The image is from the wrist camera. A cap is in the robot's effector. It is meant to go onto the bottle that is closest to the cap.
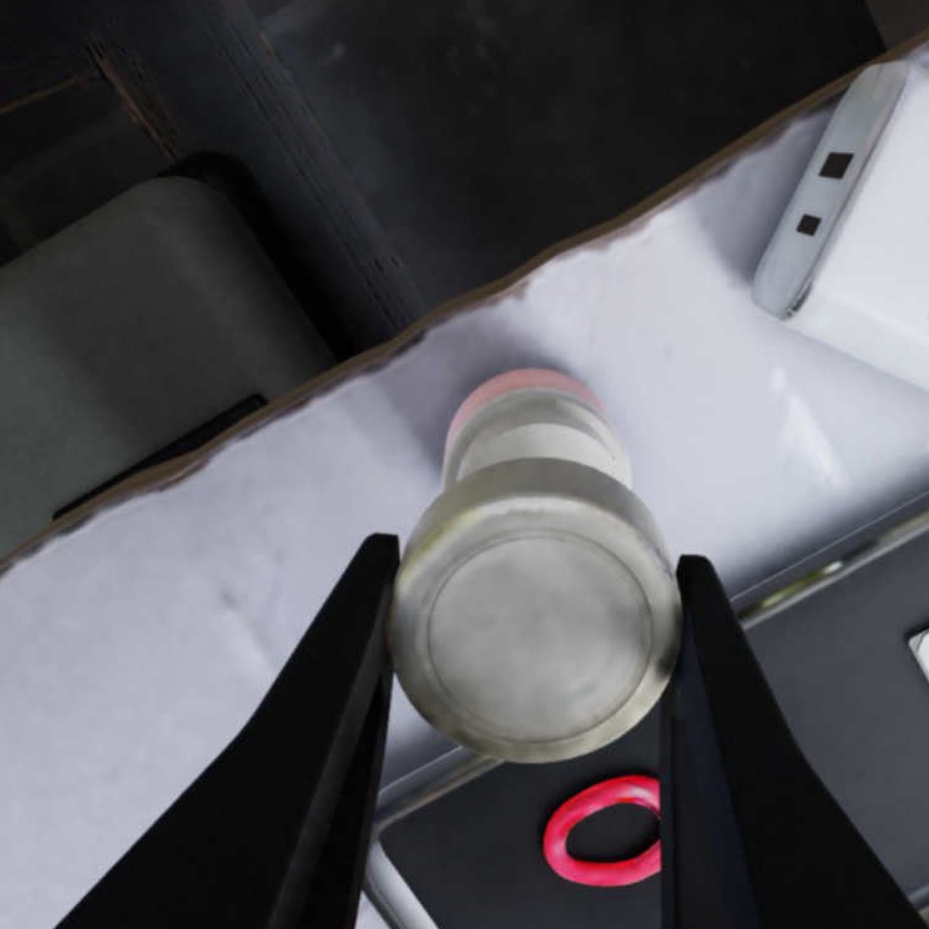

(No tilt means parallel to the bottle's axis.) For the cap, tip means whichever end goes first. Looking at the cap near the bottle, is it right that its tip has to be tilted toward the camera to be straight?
No
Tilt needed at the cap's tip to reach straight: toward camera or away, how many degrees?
Away, 4°
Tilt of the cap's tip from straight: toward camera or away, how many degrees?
Toward, 4°
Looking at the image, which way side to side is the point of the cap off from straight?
Right
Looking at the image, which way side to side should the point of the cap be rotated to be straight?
Left
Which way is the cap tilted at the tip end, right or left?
Right
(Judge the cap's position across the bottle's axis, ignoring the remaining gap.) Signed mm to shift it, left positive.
-2 mm
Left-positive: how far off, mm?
2 mm
